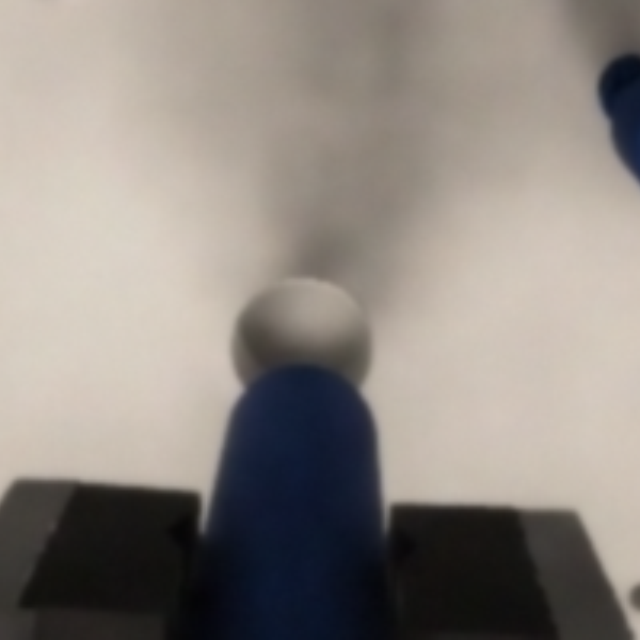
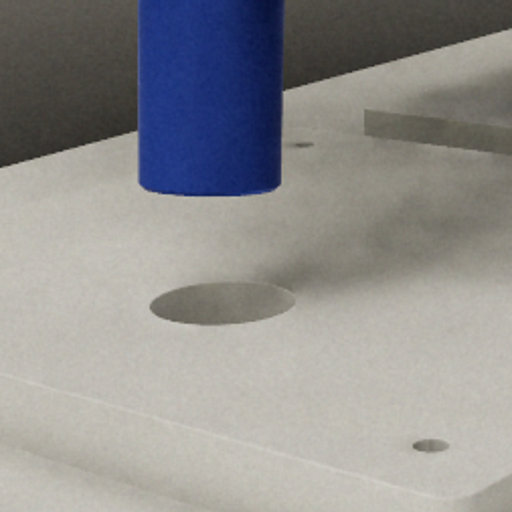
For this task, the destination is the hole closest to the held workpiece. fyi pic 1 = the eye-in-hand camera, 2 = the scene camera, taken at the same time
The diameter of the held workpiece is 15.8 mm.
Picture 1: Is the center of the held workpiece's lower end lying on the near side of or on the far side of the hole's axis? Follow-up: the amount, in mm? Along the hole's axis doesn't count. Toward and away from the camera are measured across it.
far side, 2.1 mm

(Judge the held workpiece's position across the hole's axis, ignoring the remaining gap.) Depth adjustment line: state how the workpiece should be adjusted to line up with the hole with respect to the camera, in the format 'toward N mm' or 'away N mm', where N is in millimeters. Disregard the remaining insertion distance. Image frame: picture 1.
toward 2.1 mm

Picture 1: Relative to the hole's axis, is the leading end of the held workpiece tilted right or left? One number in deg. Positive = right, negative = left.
0.8

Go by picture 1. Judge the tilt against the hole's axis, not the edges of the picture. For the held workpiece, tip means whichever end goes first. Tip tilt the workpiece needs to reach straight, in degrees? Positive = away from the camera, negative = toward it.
-6.9°

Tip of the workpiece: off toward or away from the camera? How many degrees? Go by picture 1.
Away, 6.9°
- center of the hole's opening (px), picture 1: [302, 348]
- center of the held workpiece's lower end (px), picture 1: [301, 440]
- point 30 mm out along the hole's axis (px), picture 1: [292, 537]
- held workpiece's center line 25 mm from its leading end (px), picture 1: [289, 608]
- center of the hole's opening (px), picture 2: [222, 301]
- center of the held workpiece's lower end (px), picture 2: [209, 187]
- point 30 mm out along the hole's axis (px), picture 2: [209, 33]
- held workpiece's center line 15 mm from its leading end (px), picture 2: [210, 47]
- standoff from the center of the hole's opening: 13.8 mm
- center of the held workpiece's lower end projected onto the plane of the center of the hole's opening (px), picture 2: [215, 307]
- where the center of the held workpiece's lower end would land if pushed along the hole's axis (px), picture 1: [305, 366]
